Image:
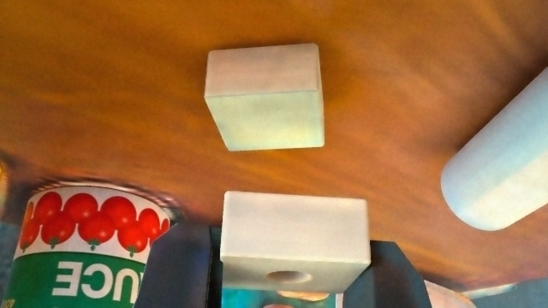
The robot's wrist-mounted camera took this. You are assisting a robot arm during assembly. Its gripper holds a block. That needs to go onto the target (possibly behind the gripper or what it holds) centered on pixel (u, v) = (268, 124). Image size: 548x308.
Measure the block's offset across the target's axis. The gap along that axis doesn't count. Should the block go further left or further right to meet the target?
left
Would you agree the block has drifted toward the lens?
Yes
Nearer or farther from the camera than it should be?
nearer
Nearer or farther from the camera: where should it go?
farther
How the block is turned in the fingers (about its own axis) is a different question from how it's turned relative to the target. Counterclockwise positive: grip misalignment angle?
+2.6°
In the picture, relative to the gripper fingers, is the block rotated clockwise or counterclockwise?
It's rotated counterclockwise.
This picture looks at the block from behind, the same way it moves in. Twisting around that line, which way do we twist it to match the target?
Counterclockwise.
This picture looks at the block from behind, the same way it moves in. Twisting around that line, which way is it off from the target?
Clockwise.
